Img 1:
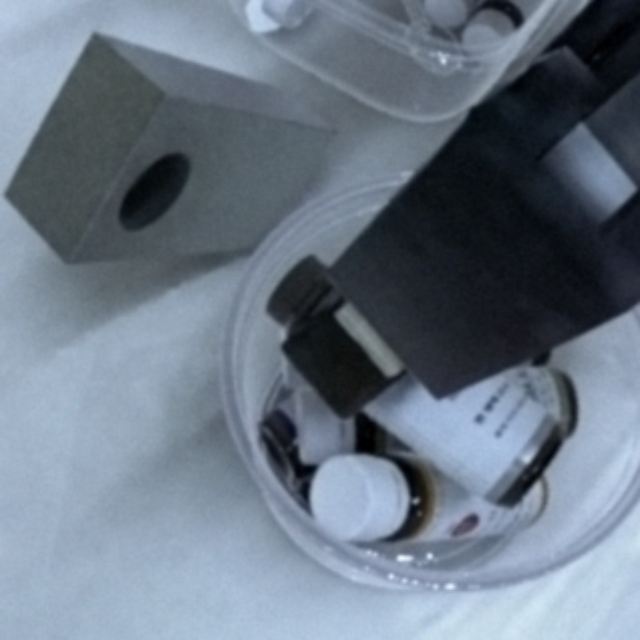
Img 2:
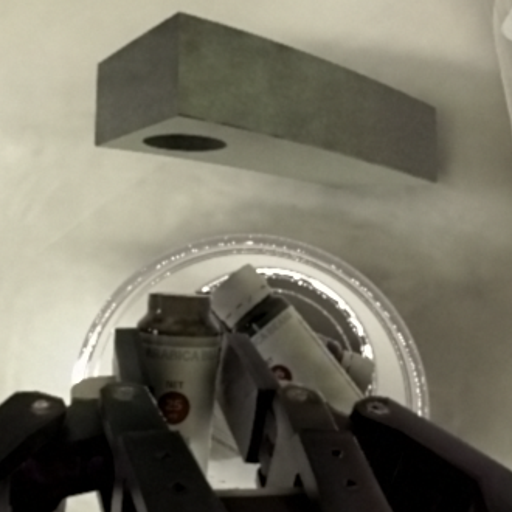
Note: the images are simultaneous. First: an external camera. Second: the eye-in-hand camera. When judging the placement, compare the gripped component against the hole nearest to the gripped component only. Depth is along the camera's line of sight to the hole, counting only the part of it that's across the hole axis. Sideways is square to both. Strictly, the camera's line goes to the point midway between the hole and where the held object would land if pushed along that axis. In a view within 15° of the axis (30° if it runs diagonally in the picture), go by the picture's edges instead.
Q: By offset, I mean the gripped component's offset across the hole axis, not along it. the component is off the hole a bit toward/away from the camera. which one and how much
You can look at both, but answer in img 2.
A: toward, 7 mm
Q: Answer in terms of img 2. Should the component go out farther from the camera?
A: Yes
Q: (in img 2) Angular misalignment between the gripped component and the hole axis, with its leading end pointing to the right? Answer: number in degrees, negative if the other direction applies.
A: 0
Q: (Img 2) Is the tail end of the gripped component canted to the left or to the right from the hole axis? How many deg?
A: 0°
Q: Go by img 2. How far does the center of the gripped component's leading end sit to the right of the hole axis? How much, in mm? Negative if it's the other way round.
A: 0
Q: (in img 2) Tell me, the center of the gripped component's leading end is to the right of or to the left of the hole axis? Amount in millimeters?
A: 0 mm
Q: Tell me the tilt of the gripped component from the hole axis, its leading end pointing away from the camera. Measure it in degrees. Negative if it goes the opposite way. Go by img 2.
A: 0
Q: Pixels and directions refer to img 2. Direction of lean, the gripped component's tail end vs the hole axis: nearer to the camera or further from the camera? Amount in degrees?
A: 0°
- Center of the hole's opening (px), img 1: [155, 192]
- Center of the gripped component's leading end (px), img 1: [291, 285]
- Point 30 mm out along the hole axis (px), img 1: [238, 266]
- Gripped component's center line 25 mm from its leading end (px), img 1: [375, 352]
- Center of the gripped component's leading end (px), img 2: [179, 293]
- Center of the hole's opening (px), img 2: [184, 143]
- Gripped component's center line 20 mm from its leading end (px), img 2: [175, 363]
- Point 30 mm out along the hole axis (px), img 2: [181, 242]
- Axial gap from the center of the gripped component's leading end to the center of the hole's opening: 45 mm
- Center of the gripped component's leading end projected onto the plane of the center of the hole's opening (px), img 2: [186, 138]
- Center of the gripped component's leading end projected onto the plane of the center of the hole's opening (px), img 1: [159, 172]
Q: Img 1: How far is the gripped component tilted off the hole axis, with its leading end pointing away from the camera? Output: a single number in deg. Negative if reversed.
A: 0
